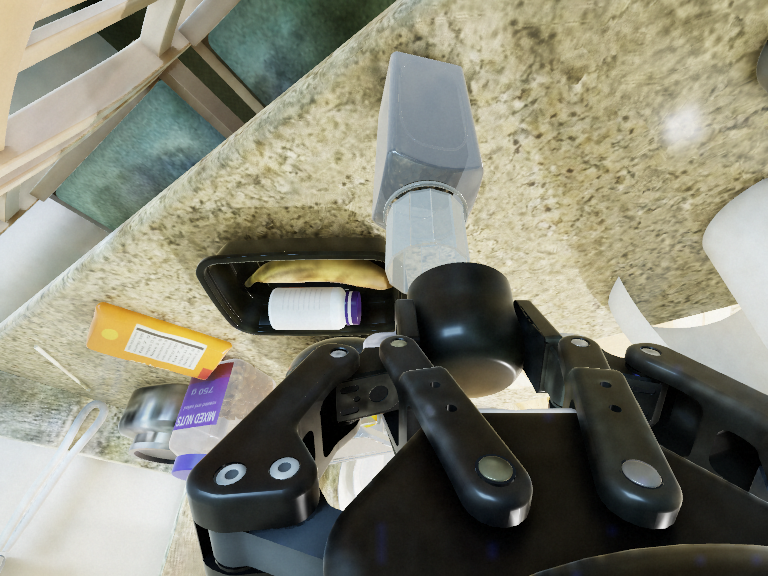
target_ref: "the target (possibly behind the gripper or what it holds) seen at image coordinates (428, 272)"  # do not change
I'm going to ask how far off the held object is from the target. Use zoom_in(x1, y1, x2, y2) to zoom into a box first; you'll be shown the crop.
zoom_in(360, 180, 610, 430)
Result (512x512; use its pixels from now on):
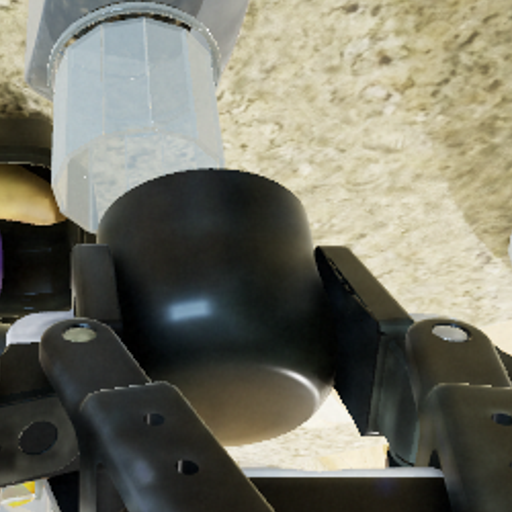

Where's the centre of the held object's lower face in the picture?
(200, 237)

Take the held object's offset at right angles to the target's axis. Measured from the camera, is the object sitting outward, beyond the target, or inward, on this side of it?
Outward

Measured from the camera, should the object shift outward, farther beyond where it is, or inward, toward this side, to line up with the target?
Inward

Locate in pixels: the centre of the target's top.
(139, 188)

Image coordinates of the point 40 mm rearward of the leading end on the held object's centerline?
(216, 405)

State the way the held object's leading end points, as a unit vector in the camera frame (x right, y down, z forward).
[0.04, -0.79, 0.61]

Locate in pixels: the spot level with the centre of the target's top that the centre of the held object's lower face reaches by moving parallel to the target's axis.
(195, 192)

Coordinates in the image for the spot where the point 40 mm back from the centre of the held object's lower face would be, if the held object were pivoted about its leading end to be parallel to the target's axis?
(219, 405)

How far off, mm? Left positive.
-12.7 mm

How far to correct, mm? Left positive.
12.7 mm

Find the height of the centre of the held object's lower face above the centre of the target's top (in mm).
12.9 mm
